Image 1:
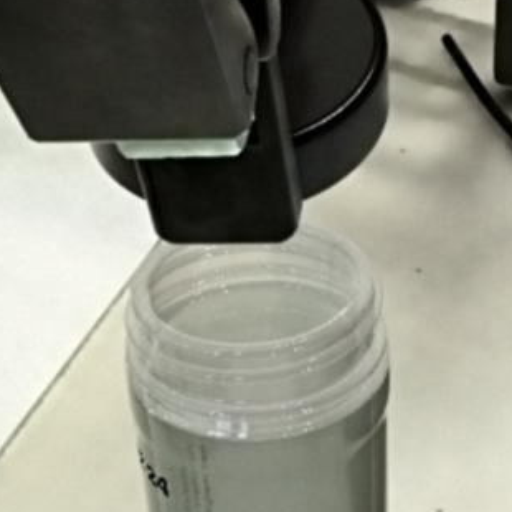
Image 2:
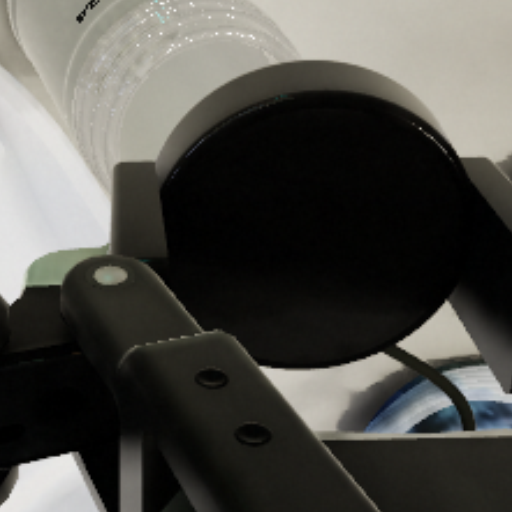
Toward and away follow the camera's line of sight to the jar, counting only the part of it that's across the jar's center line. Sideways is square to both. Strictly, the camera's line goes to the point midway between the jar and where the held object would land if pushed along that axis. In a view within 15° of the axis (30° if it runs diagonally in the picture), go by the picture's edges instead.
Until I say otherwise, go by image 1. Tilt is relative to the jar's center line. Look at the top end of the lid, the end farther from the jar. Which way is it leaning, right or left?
Left

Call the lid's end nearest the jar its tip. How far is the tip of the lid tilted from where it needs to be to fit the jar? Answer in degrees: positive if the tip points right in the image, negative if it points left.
+2°

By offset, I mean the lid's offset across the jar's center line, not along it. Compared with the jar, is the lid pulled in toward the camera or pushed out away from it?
Pushed out

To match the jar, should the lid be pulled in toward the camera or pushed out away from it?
Pulled in

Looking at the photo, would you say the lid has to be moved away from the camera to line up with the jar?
No

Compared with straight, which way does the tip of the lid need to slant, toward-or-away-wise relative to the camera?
Toward the camera

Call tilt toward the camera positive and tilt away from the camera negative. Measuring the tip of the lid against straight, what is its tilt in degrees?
-15°
